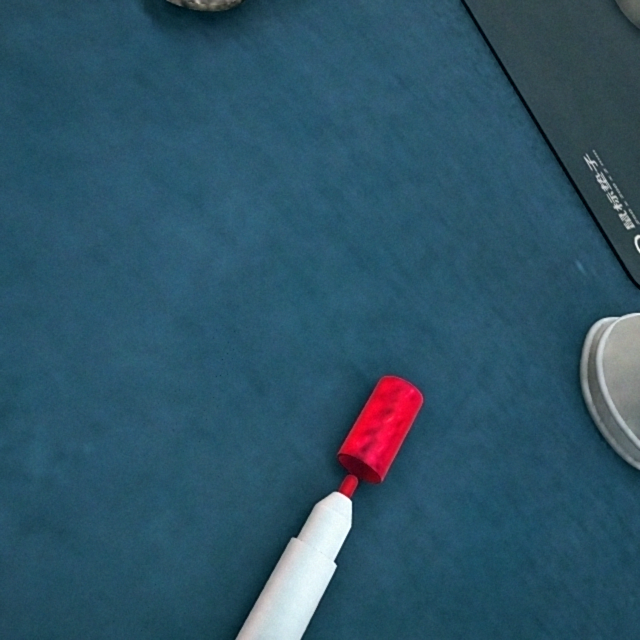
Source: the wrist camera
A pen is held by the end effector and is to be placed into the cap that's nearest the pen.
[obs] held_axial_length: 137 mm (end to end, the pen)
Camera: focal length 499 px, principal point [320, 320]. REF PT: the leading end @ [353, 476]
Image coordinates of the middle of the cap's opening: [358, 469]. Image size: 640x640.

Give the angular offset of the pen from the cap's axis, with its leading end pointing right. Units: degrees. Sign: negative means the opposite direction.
-1
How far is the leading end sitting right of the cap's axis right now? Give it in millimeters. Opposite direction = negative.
-0.3
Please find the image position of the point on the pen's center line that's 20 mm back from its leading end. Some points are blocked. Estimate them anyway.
[321, 538]
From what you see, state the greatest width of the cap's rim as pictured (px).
46 px
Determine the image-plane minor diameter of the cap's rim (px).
14 px
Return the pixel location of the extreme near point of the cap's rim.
[362, 462]
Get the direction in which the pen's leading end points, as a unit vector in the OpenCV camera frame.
[0.49, -0.72, 0.49]
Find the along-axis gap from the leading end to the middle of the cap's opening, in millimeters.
2.8 mm
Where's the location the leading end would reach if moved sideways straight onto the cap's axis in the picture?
[354, 477]
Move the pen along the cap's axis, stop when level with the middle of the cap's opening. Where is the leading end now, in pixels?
[358, 468]
